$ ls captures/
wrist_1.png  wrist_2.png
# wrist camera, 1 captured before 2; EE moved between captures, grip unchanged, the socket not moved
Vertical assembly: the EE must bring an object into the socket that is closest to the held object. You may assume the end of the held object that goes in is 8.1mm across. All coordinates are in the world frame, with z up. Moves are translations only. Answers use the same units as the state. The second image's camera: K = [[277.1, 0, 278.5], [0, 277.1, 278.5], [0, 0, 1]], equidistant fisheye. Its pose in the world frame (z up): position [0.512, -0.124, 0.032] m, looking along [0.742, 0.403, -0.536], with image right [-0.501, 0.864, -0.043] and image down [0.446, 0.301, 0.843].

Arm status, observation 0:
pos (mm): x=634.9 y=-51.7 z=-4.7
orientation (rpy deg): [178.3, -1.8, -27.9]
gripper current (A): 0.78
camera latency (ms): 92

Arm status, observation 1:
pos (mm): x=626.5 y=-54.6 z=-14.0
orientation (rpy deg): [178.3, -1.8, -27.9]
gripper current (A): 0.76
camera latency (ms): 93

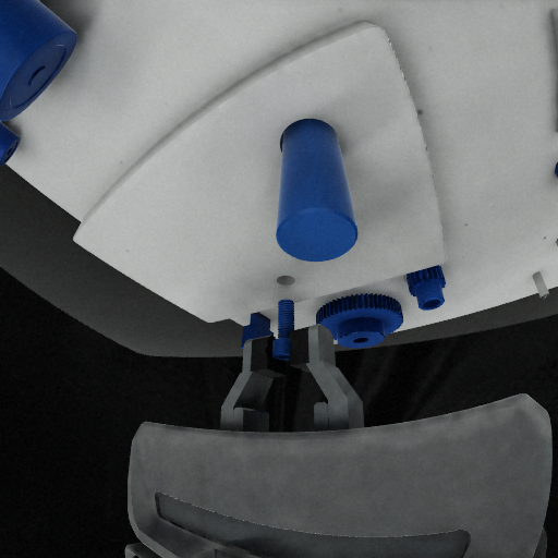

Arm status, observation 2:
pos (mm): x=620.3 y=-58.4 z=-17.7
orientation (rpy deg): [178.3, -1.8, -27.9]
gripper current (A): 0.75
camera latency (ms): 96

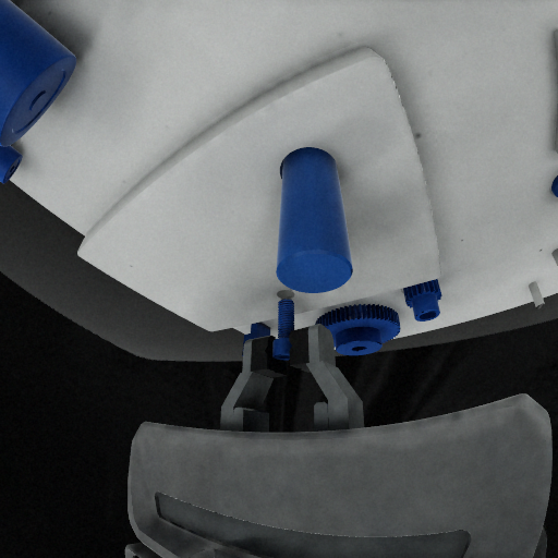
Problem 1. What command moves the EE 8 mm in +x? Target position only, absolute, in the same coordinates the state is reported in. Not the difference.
x=628.3 y=-58.4 z=-17.7
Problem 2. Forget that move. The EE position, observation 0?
x=634.9 y=-51.7 z=-4.7
